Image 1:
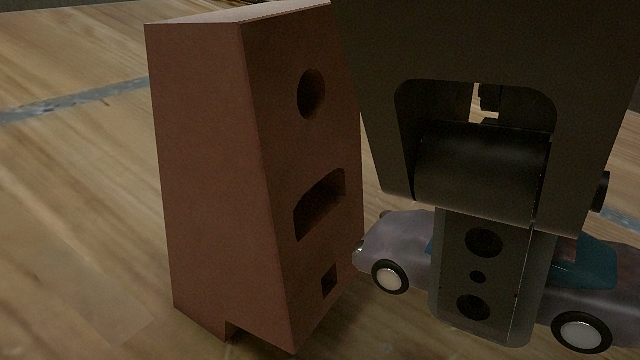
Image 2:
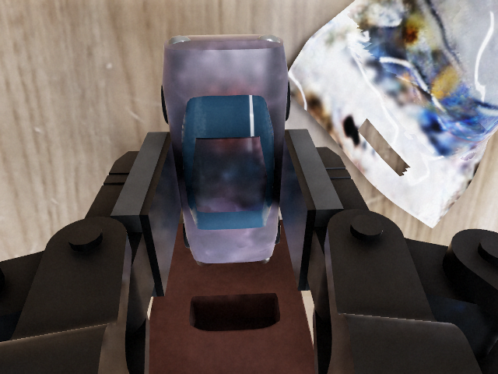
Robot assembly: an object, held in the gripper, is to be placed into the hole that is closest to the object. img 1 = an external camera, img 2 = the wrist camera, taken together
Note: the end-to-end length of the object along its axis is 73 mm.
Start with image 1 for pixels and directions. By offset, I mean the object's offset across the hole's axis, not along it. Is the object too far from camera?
Yes
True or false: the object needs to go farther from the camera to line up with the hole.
False
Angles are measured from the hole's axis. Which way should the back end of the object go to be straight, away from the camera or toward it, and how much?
Away from the camera, 2 degrees.
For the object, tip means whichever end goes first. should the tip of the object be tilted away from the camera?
no
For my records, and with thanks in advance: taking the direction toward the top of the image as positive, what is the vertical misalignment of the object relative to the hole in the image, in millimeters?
-7.4 mm
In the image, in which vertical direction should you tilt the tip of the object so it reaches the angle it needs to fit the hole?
Up
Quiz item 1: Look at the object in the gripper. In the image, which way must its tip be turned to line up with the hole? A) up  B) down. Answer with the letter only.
A
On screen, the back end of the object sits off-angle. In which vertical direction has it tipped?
Up
